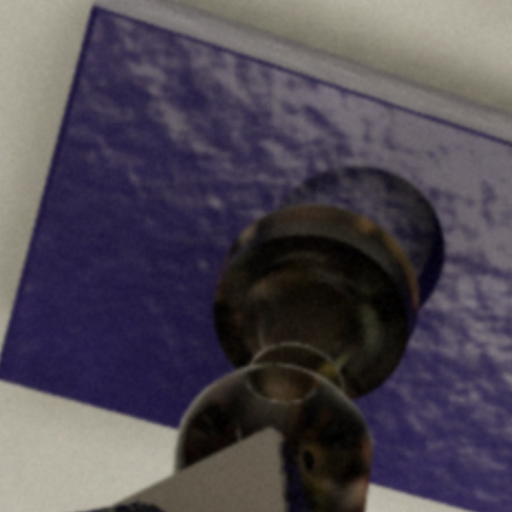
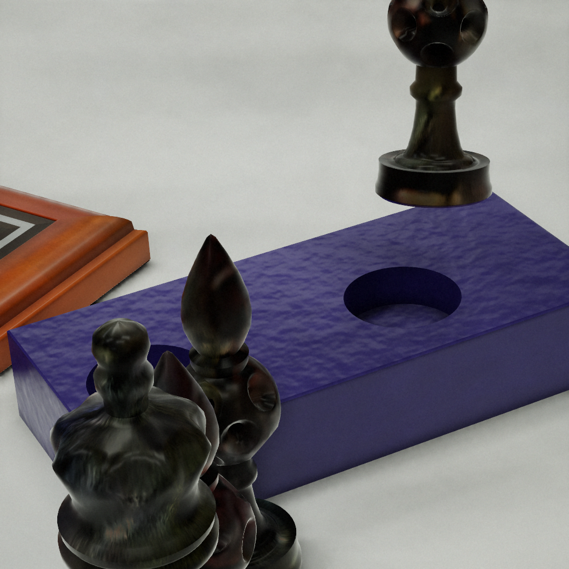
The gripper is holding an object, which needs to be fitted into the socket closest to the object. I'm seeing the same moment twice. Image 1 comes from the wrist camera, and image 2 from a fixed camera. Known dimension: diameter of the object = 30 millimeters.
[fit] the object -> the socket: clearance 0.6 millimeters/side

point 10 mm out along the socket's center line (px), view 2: (401, 263)
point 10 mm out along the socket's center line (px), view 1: (358, 276)
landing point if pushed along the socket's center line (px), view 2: (434, 290)
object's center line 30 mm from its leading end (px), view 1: (286, 400)
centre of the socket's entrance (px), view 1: (352, 255)
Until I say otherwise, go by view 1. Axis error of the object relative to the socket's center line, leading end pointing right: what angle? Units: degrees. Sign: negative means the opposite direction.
13.2
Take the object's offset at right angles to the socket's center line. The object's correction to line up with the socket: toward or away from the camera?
Away
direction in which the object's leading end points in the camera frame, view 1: [0.18, -0.57, 0.80]
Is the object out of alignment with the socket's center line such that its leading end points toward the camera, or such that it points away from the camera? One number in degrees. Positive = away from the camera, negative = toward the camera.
-4.4
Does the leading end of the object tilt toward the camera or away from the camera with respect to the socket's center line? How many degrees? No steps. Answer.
toward, 4.4°
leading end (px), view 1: (319, 293)
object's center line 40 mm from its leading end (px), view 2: (438, 40)
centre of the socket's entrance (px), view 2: (402, 296)
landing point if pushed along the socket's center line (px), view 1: (308, 231)
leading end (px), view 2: (433, 195)
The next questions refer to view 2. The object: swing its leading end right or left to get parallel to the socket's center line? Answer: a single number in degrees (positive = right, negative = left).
2.4
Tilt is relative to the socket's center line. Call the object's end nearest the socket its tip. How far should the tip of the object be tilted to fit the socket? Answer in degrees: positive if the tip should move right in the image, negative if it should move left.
+2.4°
